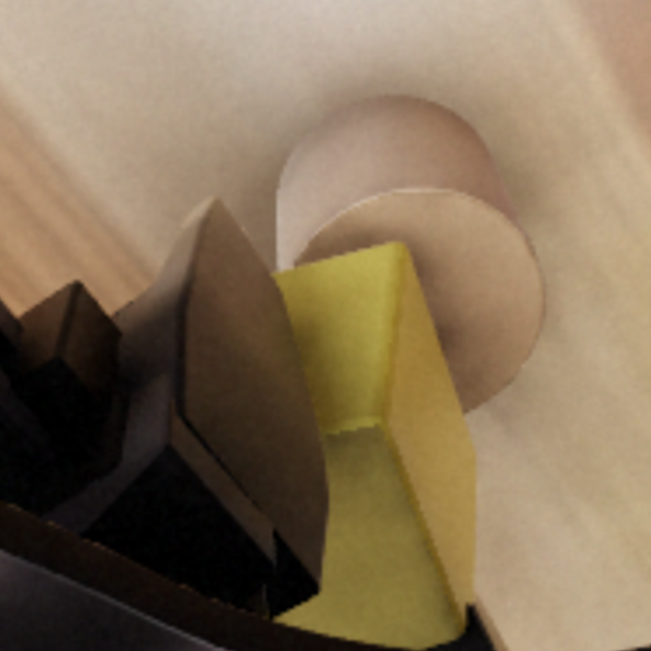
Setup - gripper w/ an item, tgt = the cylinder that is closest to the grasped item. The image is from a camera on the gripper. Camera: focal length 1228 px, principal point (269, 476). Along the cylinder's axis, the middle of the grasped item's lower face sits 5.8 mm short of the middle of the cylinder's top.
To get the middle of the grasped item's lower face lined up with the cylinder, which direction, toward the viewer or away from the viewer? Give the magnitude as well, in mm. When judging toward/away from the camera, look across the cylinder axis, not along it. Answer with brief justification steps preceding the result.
Leading end at (307, 383), cylinder at (413, 316)
Gap along the axis ≈ 5.8 mm
Pushed straight on, it lands at (305, 356)
Its miss has a component of 22.9 px away from the viewer
Scale that way ≈ 8.35 px/mm
Offset = 22.9 / 8.35 = 2.7 mm
=> 2.7 mm toward

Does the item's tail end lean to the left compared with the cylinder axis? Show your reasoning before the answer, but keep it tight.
Leading end at (307, 383)
10 mm back along its center line: (294, 444)
If it were straight, that would be at (310, 436)
The difference has a component of 17.2 px to the left
At about 10.33 px/mm, that's 17.2 / 10.33 = 1.7 mm
Its tail end leans asin(1.7 / 10) = 10° that way, so its leading end points to the right
=> yes

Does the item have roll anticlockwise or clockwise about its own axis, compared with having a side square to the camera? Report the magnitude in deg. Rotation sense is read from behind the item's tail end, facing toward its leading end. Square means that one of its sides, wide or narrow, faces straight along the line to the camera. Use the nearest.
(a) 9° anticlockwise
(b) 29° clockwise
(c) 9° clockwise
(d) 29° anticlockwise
d
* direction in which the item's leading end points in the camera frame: [0.14, -0.64, 0.75]
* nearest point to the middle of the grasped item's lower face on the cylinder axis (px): (419, 343)
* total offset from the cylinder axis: 12.2 mm
